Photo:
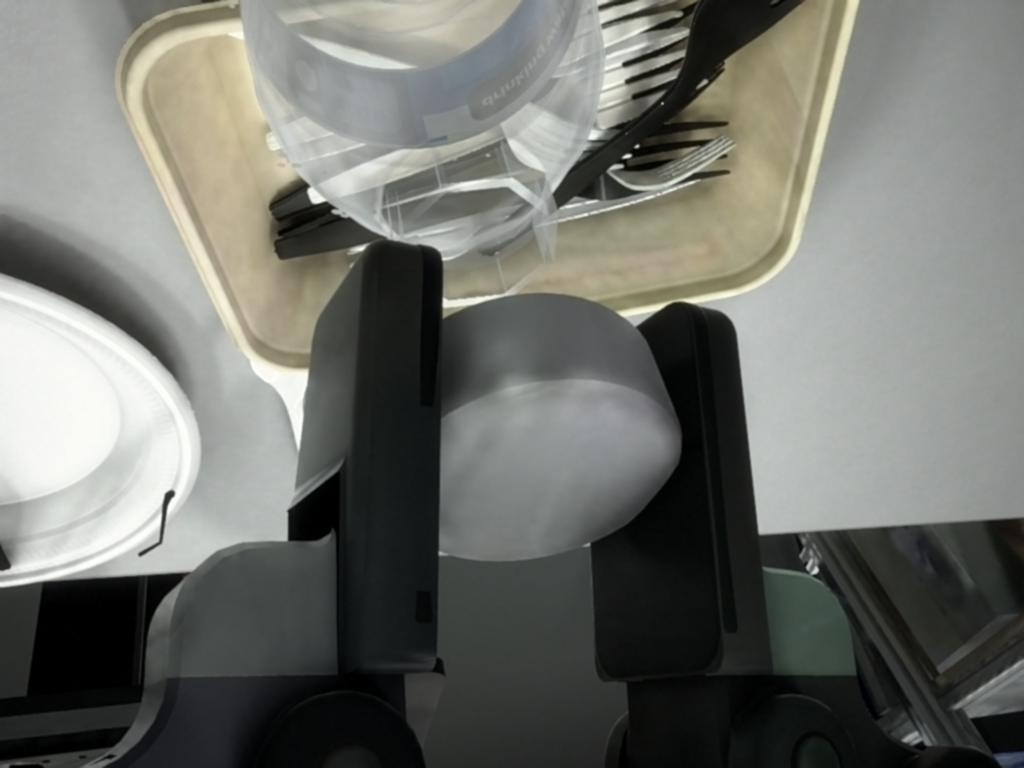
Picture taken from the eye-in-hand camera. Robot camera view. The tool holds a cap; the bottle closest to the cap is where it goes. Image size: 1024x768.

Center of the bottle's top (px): [476, 247]
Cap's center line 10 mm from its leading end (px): [534, 467]
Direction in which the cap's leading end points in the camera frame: [-0.18, -0.73, 0.66]
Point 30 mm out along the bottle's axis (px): [519, 417]
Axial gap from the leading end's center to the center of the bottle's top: 33.9 mm
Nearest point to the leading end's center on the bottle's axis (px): [525, 444]
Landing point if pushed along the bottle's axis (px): [465, 191]

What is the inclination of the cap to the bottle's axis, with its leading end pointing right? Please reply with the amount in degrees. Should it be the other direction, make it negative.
0

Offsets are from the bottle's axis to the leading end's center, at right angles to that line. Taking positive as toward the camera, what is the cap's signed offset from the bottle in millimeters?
+10.0 mm

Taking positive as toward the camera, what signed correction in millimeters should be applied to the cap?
-10.0 mm

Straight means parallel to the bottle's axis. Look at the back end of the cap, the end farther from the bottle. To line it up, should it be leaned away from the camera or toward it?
Away
